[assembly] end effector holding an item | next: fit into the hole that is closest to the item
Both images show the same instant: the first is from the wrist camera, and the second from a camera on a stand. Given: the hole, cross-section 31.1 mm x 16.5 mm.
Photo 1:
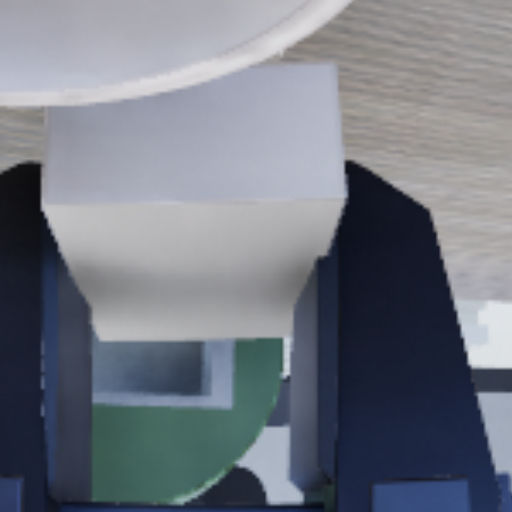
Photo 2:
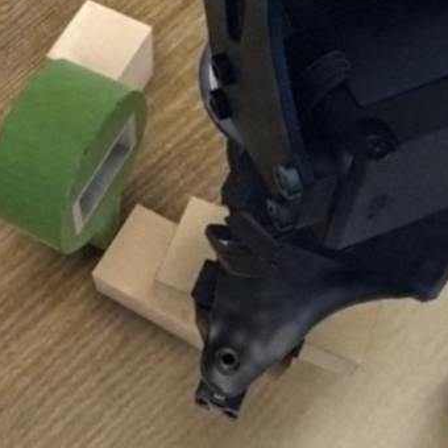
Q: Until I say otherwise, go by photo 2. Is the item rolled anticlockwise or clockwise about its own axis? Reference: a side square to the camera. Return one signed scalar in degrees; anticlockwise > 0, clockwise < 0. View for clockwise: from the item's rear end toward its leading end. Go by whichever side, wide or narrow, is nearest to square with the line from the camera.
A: -21

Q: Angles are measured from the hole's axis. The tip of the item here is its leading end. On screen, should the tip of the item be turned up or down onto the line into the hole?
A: up

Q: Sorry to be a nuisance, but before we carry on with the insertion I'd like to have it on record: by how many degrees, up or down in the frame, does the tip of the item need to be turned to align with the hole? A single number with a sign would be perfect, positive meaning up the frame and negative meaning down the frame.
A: +5°

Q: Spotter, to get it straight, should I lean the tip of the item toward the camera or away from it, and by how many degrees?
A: Away from the camera, 2°

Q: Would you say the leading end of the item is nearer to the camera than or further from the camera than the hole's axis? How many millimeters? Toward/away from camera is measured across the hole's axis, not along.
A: nearer, 2.0 mm

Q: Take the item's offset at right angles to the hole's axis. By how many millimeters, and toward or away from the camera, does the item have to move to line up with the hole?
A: 2.0 mm away from the camera.

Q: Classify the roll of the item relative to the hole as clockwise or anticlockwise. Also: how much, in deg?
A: anticlockwise, 2°

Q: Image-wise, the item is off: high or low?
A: Low

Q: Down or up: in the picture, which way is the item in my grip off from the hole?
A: down
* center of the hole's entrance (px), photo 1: [121, 346]
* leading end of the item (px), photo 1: [199, 291]
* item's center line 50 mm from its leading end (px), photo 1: [192, 169]
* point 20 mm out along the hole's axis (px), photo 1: [122, 319]
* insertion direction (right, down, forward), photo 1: [-0.02, 0.50, 0.87]
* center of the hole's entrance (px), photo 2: [105, 173]
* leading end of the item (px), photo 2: [172, 246]
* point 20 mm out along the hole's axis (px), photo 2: [162, 200]
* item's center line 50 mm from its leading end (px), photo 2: [337, 311]
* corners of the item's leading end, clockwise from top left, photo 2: [191, 194], [190, 215], [153, 297], [152, 280]
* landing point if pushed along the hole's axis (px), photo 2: [88, 205]
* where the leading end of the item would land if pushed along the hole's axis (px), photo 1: [186, 334]
